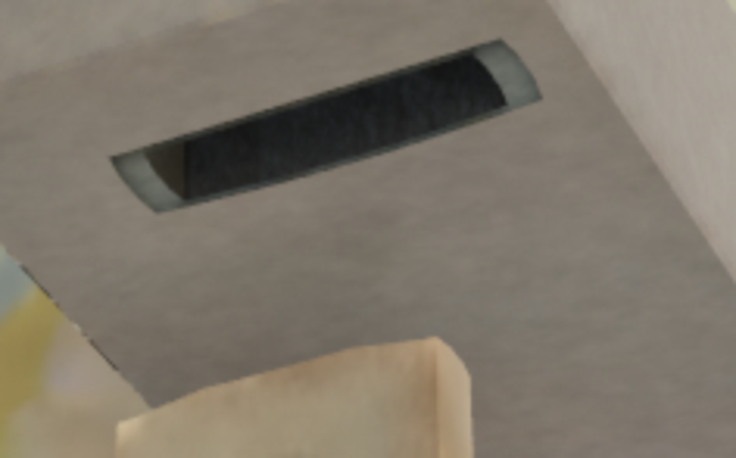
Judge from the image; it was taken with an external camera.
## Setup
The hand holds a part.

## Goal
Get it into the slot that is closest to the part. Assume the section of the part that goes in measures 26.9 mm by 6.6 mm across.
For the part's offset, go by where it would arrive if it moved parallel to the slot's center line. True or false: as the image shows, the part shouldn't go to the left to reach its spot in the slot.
True
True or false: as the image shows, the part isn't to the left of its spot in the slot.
False
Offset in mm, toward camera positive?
-3.9 mm
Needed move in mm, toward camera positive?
3.9 mm
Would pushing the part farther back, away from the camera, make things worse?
Yes
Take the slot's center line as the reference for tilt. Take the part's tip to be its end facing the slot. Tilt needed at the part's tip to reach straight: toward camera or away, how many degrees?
Toward, 2°
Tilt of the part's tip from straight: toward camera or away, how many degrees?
Away, 2°
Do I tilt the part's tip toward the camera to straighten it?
Yes.
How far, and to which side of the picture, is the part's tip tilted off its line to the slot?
2° to the right
